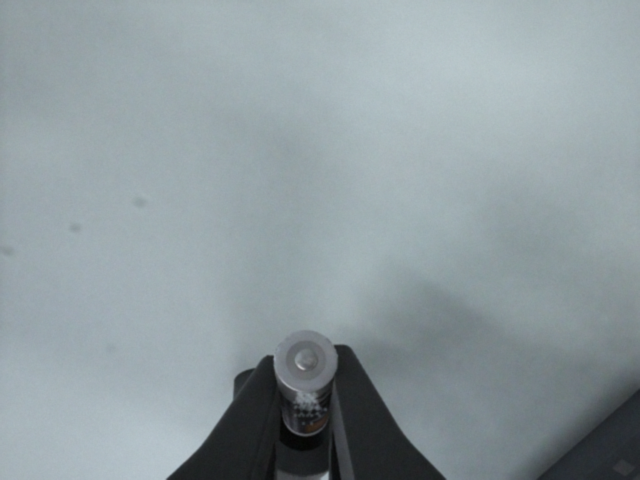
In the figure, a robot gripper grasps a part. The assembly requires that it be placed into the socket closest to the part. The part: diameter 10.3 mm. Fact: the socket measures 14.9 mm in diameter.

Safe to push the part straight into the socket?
Not yet. Tilt the part's back end 11 degrees right and 5 degrees up in the image, pivoting on its leading end. Then guide it straight in.
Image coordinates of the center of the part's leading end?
[305, 412]
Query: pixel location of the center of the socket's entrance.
[302, 416]
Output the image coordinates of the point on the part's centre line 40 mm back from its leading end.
[305, 365]
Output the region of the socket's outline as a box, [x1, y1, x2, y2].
[269, 384, 334, 450]
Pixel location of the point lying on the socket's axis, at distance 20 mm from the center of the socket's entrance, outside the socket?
[321, 389]
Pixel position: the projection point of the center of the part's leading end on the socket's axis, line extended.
[304, 413]
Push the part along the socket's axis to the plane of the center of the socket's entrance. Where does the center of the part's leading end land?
[303, 416]
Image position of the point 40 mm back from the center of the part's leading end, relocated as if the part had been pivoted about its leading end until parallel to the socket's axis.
[352, 346]
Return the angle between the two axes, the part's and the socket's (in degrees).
12 degrees
